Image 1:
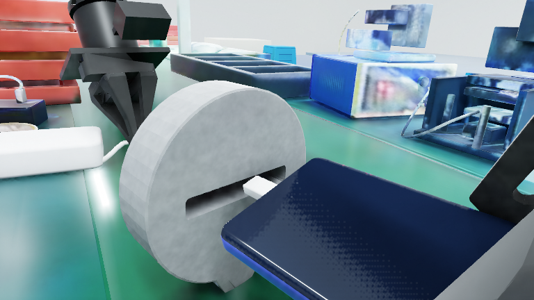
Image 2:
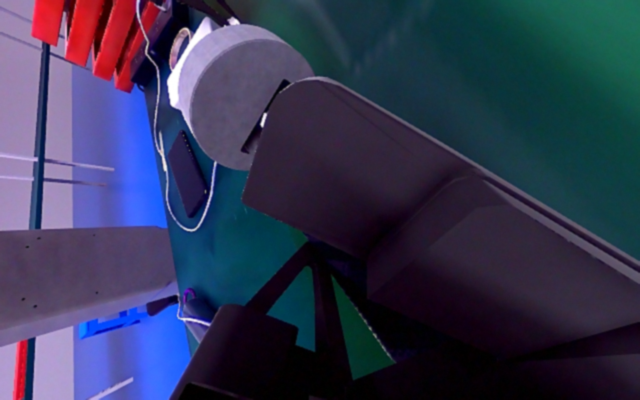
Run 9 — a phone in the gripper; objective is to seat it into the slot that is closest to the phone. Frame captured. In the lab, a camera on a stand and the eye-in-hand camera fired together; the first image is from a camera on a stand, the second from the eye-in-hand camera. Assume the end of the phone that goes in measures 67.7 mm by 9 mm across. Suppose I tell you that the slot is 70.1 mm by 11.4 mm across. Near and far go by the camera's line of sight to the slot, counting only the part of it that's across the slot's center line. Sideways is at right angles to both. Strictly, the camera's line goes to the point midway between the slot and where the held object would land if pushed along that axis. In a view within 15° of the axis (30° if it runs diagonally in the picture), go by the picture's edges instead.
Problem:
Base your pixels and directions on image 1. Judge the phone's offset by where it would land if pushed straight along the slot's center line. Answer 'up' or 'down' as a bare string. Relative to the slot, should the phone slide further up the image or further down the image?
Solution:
down
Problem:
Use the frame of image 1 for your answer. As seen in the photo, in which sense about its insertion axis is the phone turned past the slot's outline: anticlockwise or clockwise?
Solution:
anticlockwise
